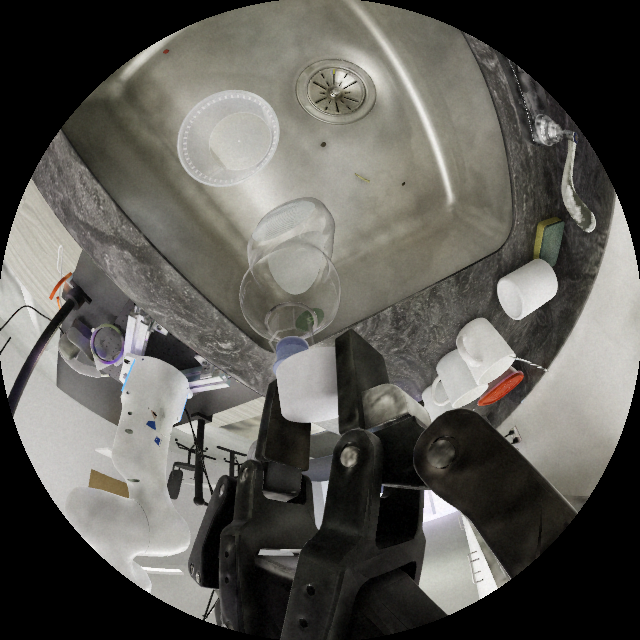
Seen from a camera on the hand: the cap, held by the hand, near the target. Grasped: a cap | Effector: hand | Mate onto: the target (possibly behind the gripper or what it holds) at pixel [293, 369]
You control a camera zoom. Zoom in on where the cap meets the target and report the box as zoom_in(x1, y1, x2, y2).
zoom_in(190, 240, 390, 440)
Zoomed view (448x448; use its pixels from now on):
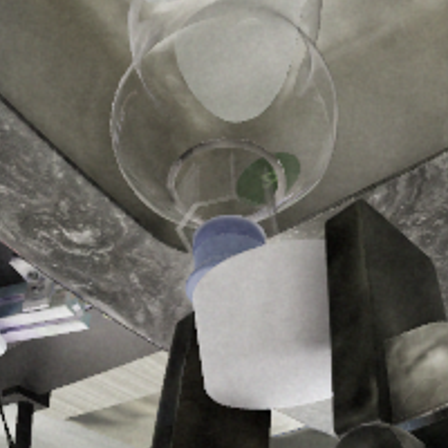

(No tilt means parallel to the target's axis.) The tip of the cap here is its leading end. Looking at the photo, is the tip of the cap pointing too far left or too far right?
It's pointing too far left.

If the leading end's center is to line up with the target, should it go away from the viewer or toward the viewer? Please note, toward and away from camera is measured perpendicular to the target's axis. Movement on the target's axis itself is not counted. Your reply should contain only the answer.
away

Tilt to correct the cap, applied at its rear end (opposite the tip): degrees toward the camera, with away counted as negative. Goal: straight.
8°

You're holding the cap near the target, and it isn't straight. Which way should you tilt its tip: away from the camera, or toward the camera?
away

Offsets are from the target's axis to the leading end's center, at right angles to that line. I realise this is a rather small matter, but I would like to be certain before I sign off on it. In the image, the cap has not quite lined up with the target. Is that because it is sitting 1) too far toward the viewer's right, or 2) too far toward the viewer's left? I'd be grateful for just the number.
1

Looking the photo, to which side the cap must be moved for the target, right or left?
Left

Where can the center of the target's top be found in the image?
(231, 290)

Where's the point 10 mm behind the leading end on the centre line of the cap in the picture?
(294, 340)

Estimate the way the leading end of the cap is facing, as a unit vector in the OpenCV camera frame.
[-0.19, -0.75, 0.63]

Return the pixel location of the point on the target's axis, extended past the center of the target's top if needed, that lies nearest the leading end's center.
(235, 343)

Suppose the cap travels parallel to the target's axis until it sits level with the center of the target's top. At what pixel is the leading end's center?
(275, 233)
